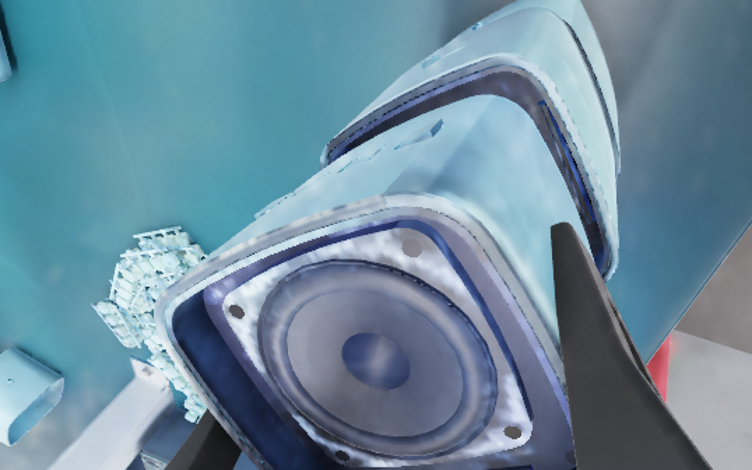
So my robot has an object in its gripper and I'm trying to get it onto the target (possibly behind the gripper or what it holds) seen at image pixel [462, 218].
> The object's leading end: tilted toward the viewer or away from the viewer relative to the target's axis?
Away
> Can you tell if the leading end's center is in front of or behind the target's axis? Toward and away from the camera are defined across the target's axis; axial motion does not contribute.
Behind
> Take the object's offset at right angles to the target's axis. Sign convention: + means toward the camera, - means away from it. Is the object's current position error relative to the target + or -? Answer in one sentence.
The error is -.
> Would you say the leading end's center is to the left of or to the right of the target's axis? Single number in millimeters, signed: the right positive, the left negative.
-1
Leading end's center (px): (446, 250)
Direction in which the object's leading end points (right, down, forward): [0.29, -0.50, 0.81]
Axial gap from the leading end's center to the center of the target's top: 6 mm
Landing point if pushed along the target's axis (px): (451, 239)
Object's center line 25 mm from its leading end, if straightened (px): (423, 305)
